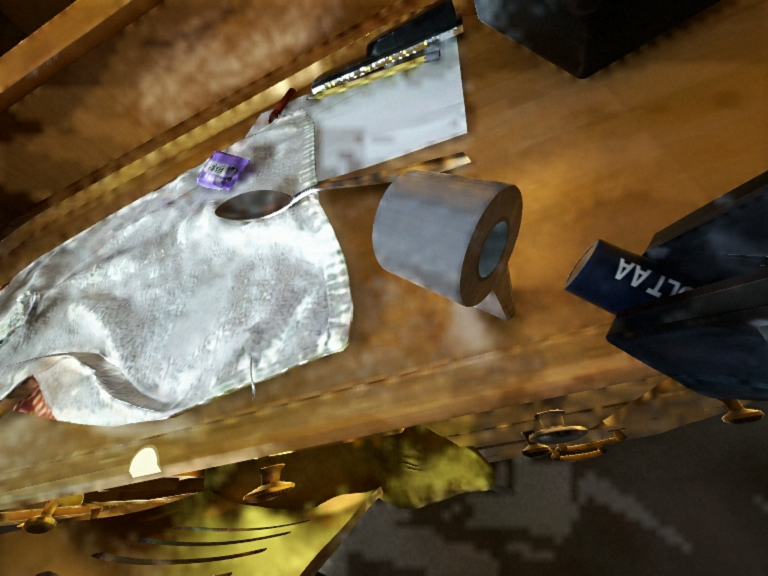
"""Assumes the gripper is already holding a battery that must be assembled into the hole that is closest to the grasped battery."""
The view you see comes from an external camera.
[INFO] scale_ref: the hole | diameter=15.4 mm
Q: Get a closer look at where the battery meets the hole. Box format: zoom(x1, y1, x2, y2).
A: zoom(450, 100, 720, 370)
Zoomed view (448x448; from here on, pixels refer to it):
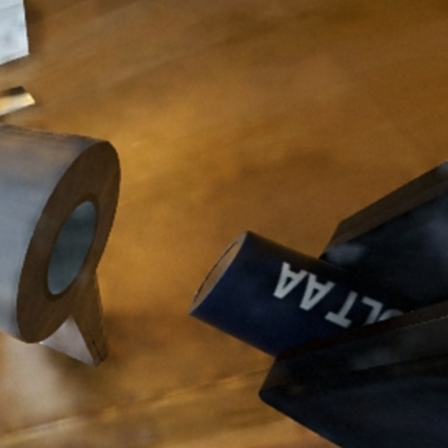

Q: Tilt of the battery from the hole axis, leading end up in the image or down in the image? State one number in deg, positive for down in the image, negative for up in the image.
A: -9

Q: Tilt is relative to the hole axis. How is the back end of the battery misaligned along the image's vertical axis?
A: Tilted down

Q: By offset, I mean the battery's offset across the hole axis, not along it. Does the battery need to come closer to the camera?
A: Yes.

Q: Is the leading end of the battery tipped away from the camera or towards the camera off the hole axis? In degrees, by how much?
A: towards, 13°

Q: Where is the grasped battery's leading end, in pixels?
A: (213, 272)

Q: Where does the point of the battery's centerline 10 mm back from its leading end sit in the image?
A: (288, 306)

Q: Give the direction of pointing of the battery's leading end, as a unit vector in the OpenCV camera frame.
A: [-0.79, -0.50, 0.35]

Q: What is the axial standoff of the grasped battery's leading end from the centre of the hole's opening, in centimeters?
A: 1.86 cm

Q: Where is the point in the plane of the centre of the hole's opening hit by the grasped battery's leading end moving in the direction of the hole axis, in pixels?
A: (90, 237)

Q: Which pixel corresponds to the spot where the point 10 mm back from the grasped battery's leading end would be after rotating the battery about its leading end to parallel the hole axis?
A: (297, 296)
